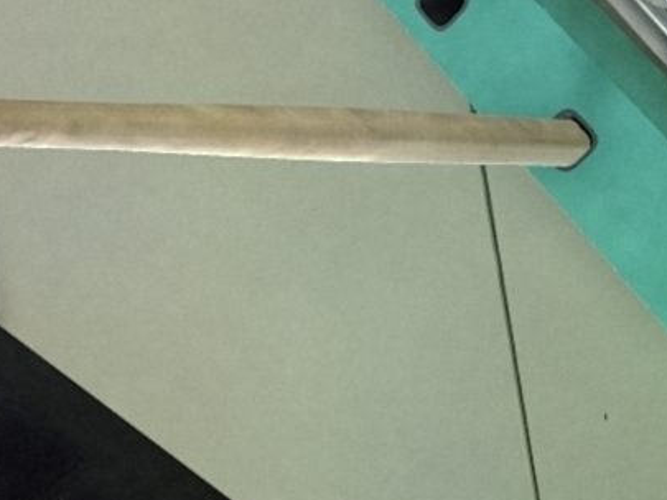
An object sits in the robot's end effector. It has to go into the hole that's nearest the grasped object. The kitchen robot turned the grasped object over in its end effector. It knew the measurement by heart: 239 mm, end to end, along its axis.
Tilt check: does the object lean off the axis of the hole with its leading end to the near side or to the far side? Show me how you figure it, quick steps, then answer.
If it were straight, the object would be seen about 23° from end-on
It's seen about 25° from end-on
Its tail end leans 25 - 23 = 2° to the far side, so its leading end points to the near side
So: Near side

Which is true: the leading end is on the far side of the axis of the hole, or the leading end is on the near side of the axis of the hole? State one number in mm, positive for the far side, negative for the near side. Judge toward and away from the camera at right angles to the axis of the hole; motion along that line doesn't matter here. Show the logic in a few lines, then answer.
Leading end at (569, 142), hole at (566, 140)
Gap along the axis ≈ 5.8 mm
Pushed straight in, it lands at (580, 143)
Its miss has a component of 13.9 px to the near side
Scale that way ≈ 4.37 px/mm
Offset = 13.9 / 4.37 = 3.2 mm
So: -3.2

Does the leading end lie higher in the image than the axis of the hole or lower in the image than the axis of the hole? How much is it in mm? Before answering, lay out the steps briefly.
Leading end at (569, 142), hole at (566, 140)
Gap along the axis ≈ 5.8 mm
Pushed straight in, it lands at (580, 143)
Its miss has a component of 2.4 px toward the bottom of the picture
Scale that way ≈ 4.4 px/mm
Offset = 2.4 / 4.4 = 0.5 mm
So: Lower, 0.5 mm

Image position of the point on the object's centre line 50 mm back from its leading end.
(453, 139)

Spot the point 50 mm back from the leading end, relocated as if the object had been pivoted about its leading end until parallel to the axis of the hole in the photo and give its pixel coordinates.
(463, 138)

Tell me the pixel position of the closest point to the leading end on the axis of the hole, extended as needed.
(555, 139)
